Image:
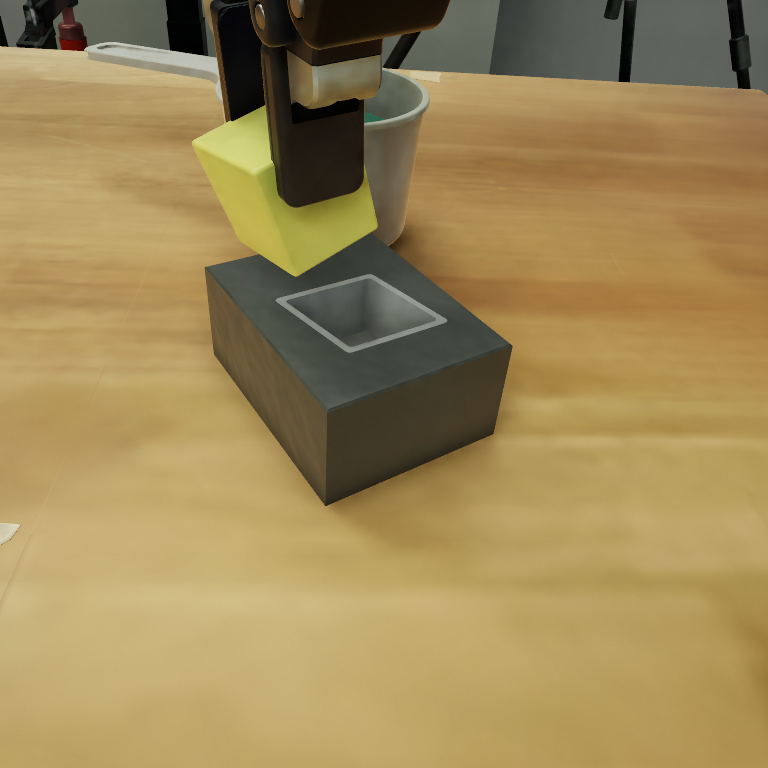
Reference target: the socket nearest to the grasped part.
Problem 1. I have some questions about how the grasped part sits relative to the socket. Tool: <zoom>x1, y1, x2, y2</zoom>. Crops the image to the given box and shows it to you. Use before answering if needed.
<zoom>20, 30, 450, 460</zoom>
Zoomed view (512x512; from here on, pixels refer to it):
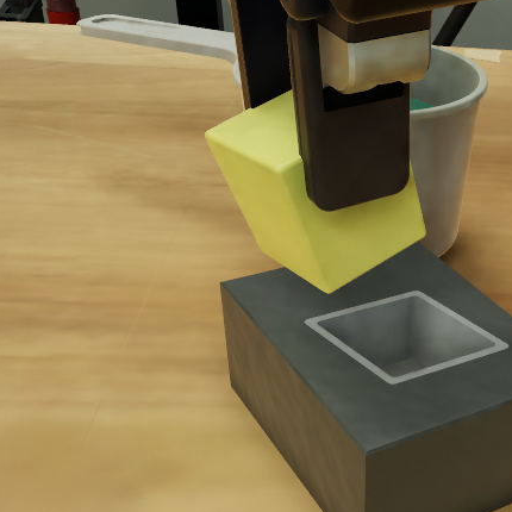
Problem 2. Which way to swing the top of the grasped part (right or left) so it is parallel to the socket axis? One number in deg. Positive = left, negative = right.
-16
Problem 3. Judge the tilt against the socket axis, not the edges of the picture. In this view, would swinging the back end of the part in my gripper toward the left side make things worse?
Yes
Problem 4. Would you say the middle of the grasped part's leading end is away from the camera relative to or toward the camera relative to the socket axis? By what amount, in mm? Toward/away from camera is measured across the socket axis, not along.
away, 7 mm
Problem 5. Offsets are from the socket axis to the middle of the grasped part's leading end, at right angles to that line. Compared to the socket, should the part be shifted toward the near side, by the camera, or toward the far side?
Toward the near side, 7 mm.
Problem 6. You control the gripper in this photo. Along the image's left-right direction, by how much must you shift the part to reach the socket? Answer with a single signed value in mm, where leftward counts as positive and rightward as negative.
-16 mm
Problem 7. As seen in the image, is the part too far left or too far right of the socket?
Too far left
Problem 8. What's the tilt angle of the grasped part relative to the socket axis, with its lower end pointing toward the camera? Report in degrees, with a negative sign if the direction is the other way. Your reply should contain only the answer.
-11
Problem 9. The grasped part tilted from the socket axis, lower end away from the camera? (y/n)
yes
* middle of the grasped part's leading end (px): (343, 244)
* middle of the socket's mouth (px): (406, 333)
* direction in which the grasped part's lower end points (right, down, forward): [0.21, 0.62, 0.76]
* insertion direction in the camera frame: [-0.06, 0.78, 0.63]
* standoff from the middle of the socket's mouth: 20 mm
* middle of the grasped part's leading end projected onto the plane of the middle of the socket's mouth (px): (343, 316)
